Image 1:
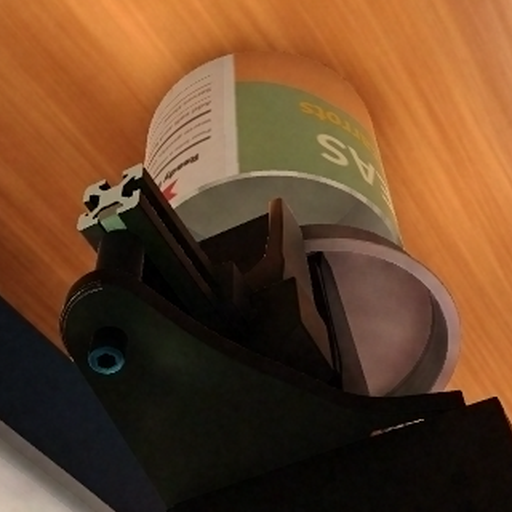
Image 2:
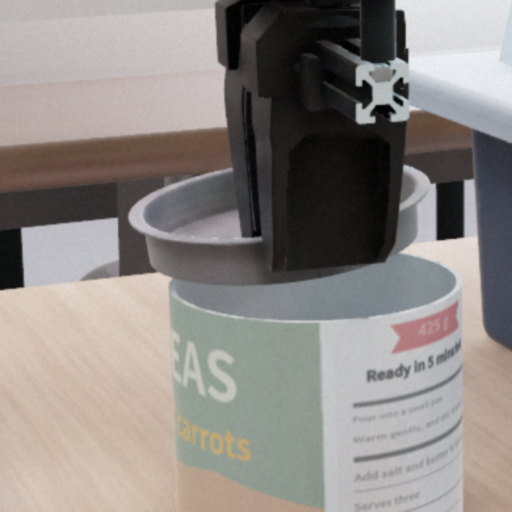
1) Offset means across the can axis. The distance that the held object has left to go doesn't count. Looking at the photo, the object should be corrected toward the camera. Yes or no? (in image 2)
Yes

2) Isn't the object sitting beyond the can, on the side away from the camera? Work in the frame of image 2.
Yes

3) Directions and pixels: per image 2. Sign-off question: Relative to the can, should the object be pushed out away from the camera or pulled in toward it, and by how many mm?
In toward the camera, 10.7 mm

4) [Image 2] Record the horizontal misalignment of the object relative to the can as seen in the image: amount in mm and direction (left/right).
6.4 mm left

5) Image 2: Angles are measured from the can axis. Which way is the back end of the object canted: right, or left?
It's canted left.

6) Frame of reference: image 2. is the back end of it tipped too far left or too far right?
left

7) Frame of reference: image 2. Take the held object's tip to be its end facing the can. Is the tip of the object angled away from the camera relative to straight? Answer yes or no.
yes

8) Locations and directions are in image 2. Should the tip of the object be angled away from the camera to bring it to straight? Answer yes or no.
no
